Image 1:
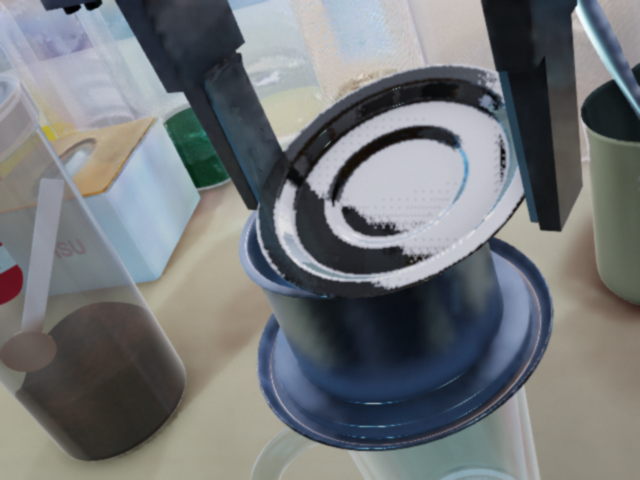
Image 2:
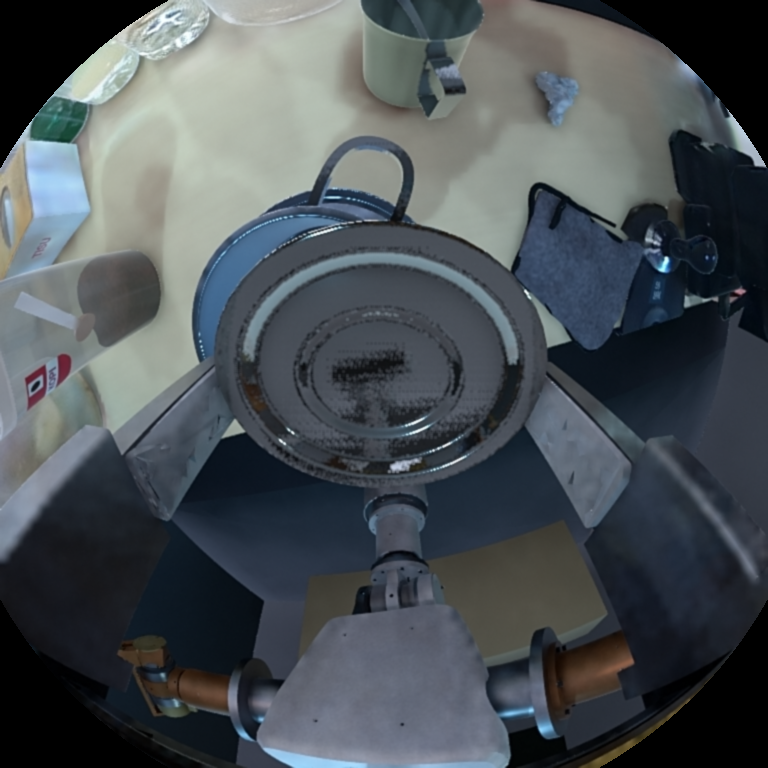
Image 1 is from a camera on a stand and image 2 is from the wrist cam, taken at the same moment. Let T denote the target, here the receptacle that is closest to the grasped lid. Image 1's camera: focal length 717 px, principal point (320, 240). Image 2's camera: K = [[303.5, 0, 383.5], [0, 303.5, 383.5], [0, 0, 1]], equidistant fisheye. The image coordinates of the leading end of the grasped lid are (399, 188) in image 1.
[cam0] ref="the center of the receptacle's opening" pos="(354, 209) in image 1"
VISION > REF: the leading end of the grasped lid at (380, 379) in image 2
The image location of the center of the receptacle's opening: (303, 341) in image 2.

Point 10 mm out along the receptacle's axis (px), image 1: (344, 180)
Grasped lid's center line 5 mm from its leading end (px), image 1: (391, 175)
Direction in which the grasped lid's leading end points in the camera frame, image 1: [0.44, 0.59, 0.67]
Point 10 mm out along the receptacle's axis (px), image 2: (294, 354)
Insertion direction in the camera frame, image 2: [-0.02, -0.46, 0.89]
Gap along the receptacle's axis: 12 mm
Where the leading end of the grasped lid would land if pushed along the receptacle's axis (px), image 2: (379, 359)
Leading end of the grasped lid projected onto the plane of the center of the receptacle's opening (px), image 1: (411, 226)
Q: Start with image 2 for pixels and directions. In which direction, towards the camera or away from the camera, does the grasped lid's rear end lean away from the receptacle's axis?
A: Away
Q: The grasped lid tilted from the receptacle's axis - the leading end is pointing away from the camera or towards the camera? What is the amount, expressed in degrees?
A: Towards, 13.4°
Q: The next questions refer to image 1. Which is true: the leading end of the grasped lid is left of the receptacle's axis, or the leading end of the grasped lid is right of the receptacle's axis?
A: Right
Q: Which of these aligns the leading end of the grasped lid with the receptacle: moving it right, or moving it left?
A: Left
